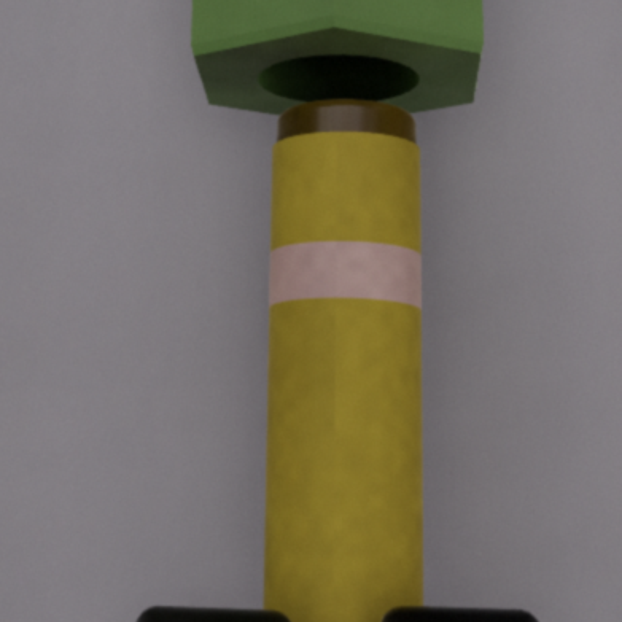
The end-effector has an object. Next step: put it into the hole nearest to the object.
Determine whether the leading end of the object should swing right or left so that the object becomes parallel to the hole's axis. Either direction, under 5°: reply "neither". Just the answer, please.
neither
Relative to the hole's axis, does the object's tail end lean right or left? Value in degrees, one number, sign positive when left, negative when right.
1
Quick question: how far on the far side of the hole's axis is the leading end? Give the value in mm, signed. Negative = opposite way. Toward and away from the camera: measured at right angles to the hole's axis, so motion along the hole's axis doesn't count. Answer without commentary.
-2.2
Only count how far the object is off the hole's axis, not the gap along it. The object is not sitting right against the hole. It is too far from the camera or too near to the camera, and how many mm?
Too near to the camera, by 2.2 mm.
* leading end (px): (346, 114)
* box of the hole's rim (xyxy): [258, 54, 419, 103]
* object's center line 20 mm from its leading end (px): (343, 499)
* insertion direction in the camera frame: [0.02, -0.94, 0.33]
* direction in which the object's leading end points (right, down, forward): [0.03, -0.95, 0.31]
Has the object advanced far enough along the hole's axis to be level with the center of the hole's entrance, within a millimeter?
no
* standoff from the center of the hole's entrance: 2.7 mm
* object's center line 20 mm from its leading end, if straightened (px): (347, 498)
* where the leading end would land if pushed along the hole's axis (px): (346, 67)
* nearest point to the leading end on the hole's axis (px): (338, 126)
